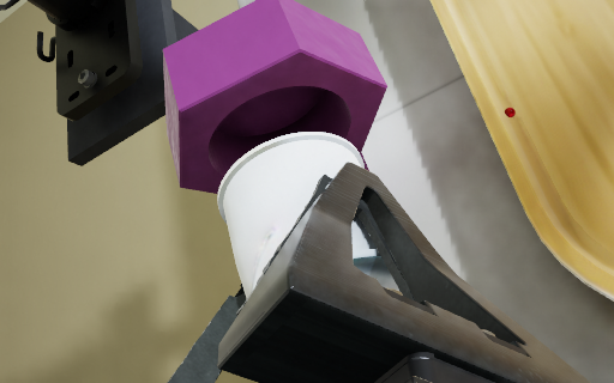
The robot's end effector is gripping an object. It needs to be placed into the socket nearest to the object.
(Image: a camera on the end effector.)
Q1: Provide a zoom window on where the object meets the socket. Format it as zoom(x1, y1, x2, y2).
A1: zoom(100, 10, 440, 350)
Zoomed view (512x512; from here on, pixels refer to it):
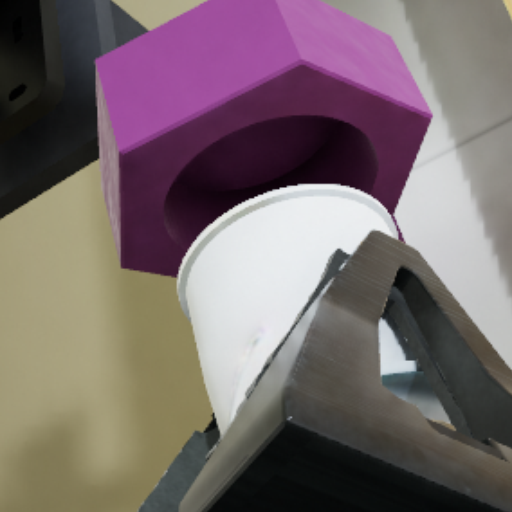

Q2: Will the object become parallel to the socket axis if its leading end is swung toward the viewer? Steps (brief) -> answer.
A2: If it were straight, the object would be seen about 59° from end-on
It's seen about 51° from end-on
Its tail end leans 59 - 51 = 8° toward the viewer, so its leading end points away from the viewer
Answer: Yes

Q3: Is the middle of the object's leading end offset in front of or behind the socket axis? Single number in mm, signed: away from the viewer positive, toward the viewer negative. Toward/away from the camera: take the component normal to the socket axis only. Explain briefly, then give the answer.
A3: Leading end at (289, 267), socket at (273, 195)
Gap along the axis ≈ 22.9 mm
Pushed straight in, it lands at (259, 187)
Its miss has a component of 12.9 px toward the viewer
Scale that way ≈ 2.58 px/mm
Offset = 12.9 / 2.58 = 5.0 mm
Answer: -5.0
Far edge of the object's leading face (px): (312, 327)
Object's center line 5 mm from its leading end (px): (295, 284)
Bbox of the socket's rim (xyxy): [163, 115, 378, 262]
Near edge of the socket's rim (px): (248, 125)
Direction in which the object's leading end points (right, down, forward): [-0.29, -0.73, 0.61]
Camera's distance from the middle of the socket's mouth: 19.9 cm
